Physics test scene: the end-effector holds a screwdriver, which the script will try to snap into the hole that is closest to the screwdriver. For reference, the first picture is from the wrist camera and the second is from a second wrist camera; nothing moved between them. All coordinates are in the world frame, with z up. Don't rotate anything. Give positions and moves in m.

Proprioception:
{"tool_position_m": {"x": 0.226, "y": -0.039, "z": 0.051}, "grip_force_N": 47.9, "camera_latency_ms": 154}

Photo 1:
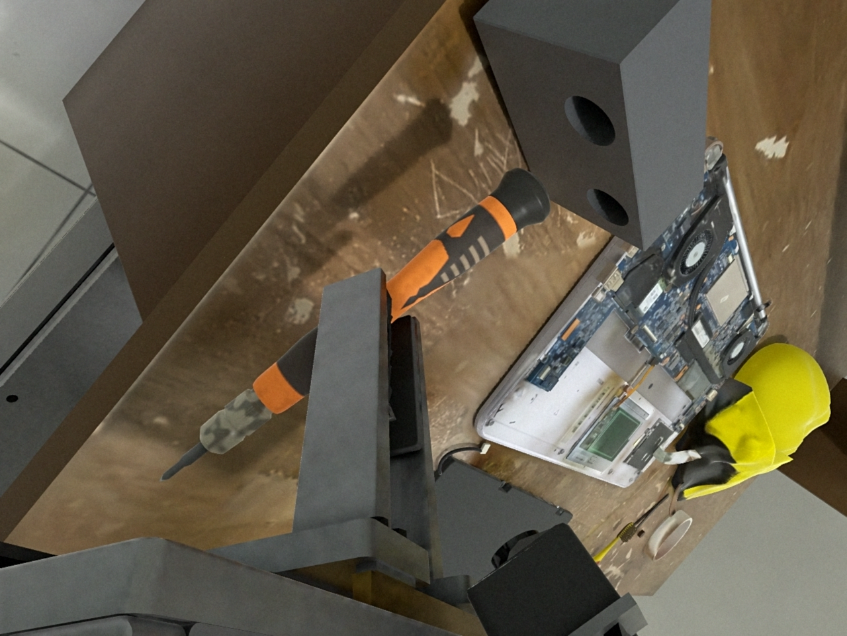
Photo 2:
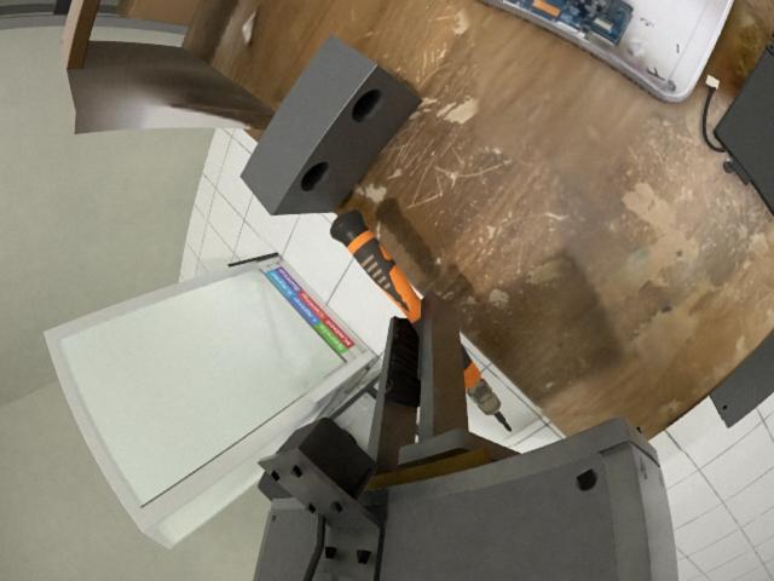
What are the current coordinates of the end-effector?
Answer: {"x": 0.226, "y": -0.039, "z": 0.051}

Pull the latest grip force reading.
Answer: 47.9 N
